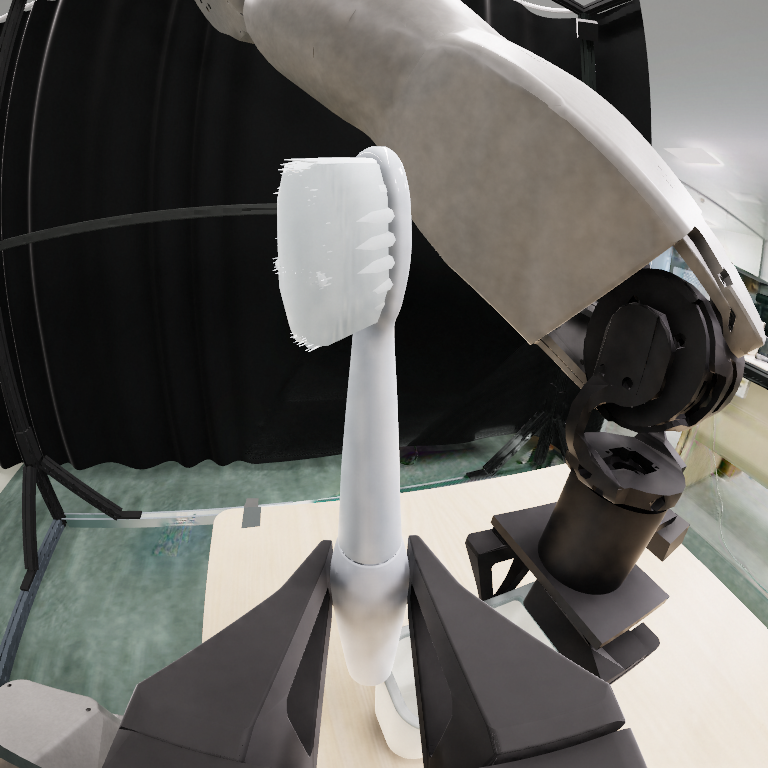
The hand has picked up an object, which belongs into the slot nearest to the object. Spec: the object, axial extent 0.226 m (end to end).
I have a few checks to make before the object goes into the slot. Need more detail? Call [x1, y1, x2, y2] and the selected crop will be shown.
[230, 498, 500, 768]
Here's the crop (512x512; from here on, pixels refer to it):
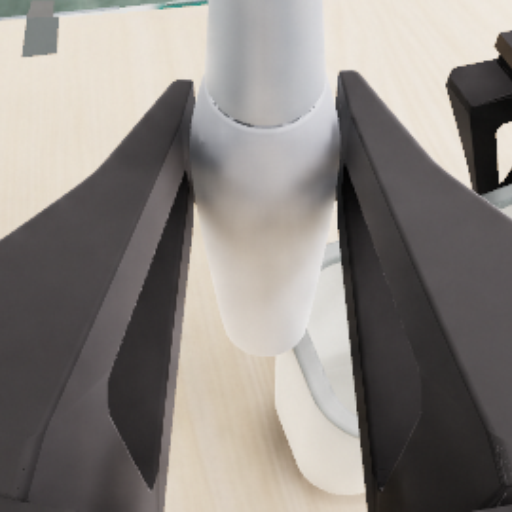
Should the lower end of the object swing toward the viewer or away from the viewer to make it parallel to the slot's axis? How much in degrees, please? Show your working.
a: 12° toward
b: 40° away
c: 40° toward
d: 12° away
Lower end at [265, 320]
50 mm back along its center line: [265, 278]
If it were straight, that would be at [270, 240]
The difference has a component of 36.1 px toward the viewer
At about 3.42 px/mm, that's 36.1 / 3.42 = 10.6 mm
Its top leans asin(10.6 / 50) = 12° that way, so its lower end points away from the viewer
=> a
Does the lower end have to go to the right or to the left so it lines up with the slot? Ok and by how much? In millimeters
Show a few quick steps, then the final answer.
Lower end at [265, 320], slot at [361, 339]
Gap along the axis ≈ 11.2 mm
Pushed straight in, it lands at [264, 334]
Its miss has a component of 96.3 px to the left
Scale that way ≈ 3.28 px/mm
Offset = 96.3 / 3.28 = 29.4 mm
=> 29.4 mm right
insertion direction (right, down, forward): [-0.05, 0.92, 0.38]
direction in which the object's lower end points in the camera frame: [-0.03, 0.82, 0.57]
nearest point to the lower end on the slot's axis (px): [366, 325]
